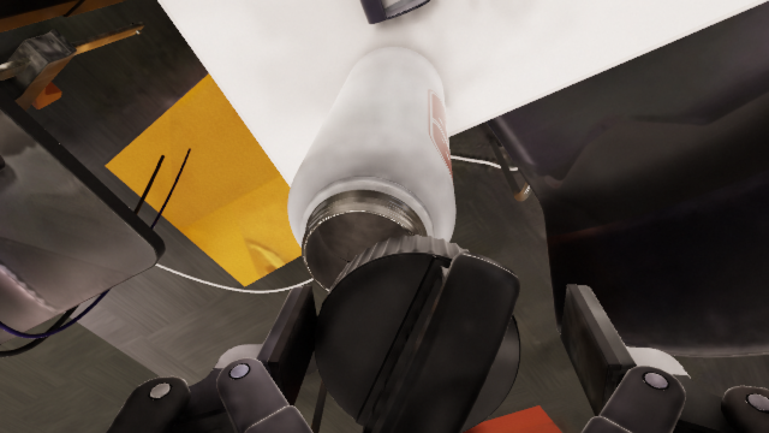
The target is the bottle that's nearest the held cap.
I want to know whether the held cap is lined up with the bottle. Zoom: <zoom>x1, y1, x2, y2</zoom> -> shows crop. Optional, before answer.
<zoom>210, 63, 580, 433</zoom>
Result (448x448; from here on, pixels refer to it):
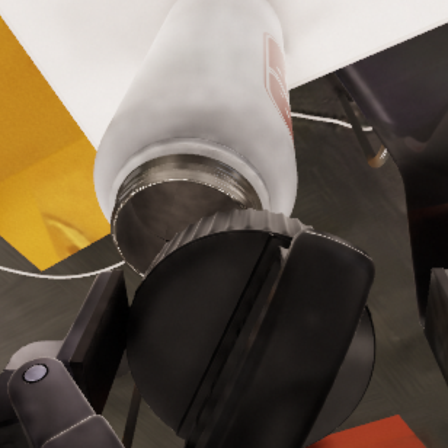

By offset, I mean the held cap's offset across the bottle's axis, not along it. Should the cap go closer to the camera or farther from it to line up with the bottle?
Farther

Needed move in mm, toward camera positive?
-6 mm

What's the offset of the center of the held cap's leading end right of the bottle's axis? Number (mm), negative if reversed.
25

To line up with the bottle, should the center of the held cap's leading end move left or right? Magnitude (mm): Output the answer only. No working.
left, 25 mm

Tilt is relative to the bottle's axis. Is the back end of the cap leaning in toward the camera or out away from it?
toward

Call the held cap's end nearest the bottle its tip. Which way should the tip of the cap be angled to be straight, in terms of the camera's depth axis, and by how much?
Toward the camera, 22°

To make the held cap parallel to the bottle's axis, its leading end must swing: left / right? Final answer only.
left

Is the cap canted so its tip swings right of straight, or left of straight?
Right
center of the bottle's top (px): (184, 240)
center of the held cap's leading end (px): (249, 311)
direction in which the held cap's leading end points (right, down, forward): [0.10, -0.21, 0.97]
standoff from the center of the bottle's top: 38 mm
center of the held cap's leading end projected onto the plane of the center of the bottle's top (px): (251, 234)
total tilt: 22 deg
